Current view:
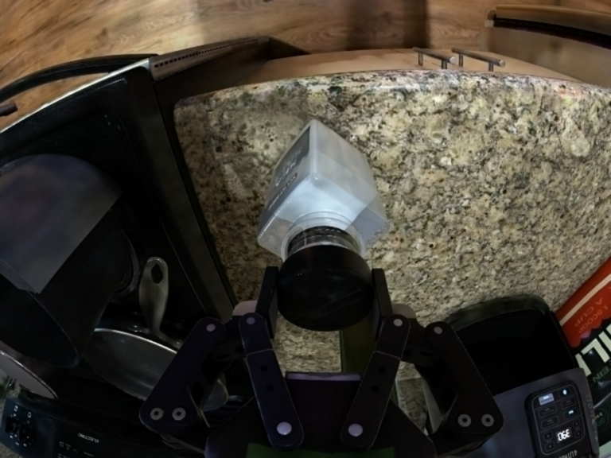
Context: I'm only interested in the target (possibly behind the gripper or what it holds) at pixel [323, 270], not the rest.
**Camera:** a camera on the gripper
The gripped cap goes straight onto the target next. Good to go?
Not yet. Shift the gripped cap 3.2 mm further from the camera. Then push it straight on.
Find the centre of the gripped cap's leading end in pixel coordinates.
(325, 279)
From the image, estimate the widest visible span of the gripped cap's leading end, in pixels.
93 px
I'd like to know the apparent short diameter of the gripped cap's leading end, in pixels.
64 px
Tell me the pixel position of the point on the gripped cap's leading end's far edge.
(325, 308)
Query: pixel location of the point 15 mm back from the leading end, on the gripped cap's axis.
(325, 298)
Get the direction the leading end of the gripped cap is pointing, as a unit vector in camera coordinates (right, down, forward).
[0.04, -0.60, 0.80]
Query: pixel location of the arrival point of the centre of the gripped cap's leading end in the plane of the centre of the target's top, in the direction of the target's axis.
(324, 266)
